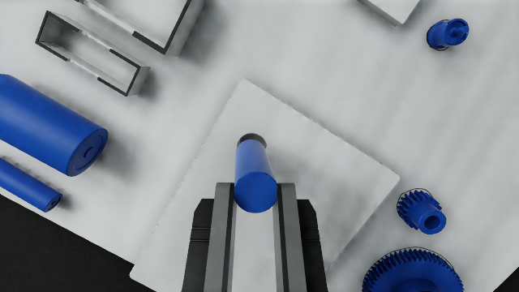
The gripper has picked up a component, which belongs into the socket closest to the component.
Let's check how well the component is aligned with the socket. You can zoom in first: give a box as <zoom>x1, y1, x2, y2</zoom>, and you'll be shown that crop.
<zoom>200, 110, 300, 210</zoom>
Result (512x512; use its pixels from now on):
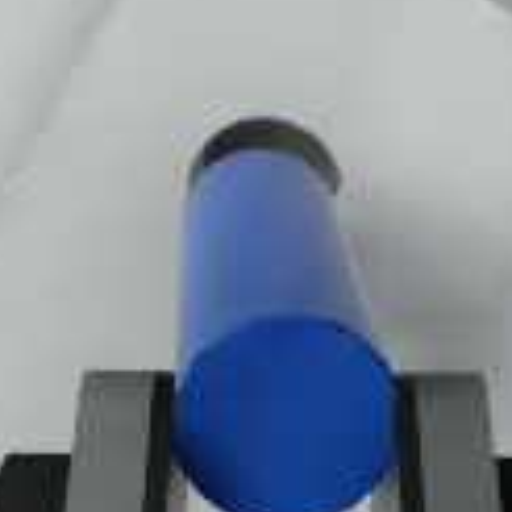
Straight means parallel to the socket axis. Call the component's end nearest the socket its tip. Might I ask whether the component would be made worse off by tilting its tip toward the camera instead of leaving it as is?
No
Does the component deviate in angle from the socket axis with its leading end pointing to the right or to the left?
Left
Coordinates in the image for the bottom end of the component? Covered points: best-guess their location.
(258, 223)
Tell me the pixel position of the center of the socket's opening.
(265, 192)
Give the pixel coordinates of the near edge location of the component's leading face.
(278, 149)
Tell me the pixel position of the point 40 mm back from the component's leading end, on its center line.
(280, 374)
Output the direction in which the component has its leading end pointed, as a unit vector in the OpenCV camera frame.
[-0.07, -0.25, 0.96]
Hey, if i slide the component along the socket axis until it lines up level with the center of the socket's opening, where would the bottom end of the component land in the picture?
(266, 192)
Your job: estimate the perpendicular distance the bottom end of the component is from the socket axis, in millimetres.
0 mm
